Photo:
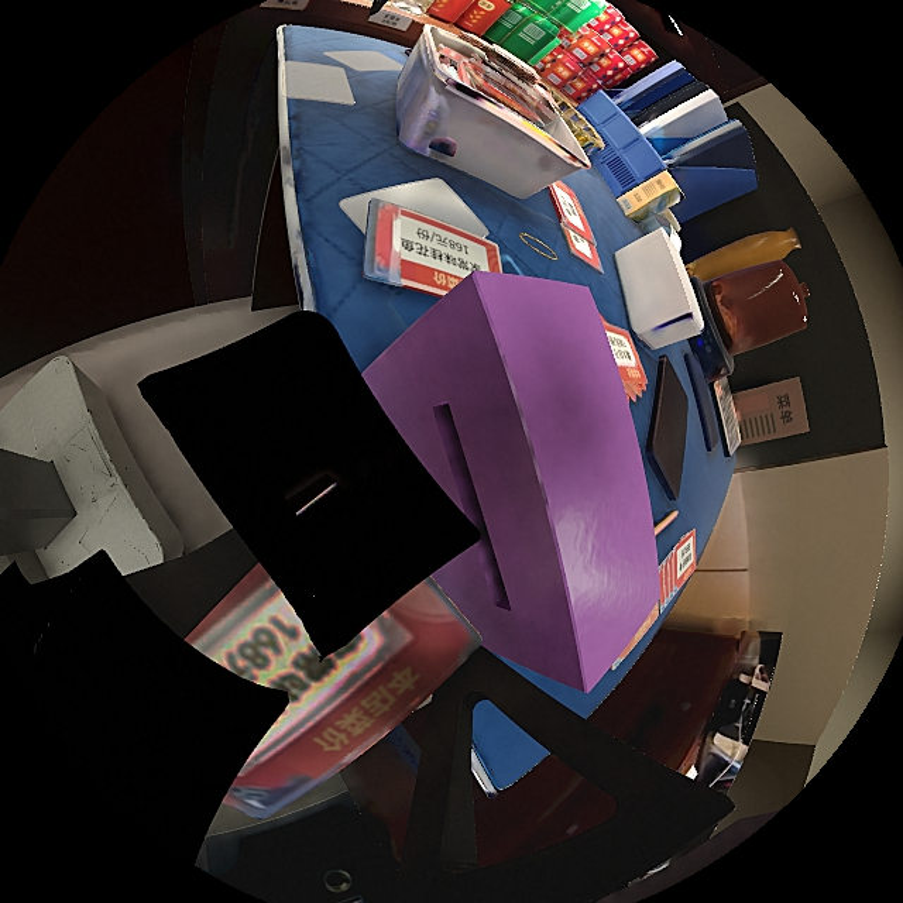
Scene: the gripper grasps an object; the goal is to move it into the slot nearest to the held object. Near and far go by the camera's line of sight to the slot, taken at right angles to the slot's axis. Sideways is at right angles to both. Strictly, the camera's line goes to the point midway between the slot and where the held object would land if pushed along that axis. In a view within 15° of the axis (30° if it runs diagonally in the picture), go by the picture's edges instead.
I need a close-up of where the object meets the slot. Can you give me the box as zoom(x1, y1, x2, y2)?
zoom(190, 230, 620, 660)
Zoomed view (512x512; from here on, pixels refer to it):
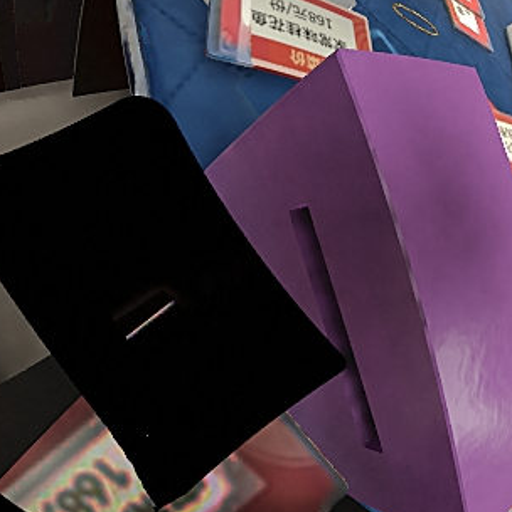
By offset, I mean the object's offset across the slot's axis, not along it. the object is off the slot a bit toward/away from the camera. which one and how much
toward, 2 mm
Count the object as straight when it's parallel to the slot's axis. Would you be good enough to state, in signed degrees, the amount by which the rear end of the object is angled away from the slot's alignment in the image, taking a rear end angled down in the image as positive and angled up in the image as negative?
+15.5°
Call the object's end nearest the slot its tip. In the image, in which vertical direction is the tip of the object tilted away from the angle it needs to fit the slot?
Up
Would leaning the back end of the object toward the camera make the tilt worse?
No
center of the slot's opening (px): (338, 338)
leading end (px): (279, 404)
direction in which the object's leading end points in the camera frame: [0.69, -0.57, 0.46]
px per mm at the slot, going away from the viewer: 2.3
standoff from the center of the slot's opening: 21 mm
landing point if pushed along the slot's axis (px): (356, 362)
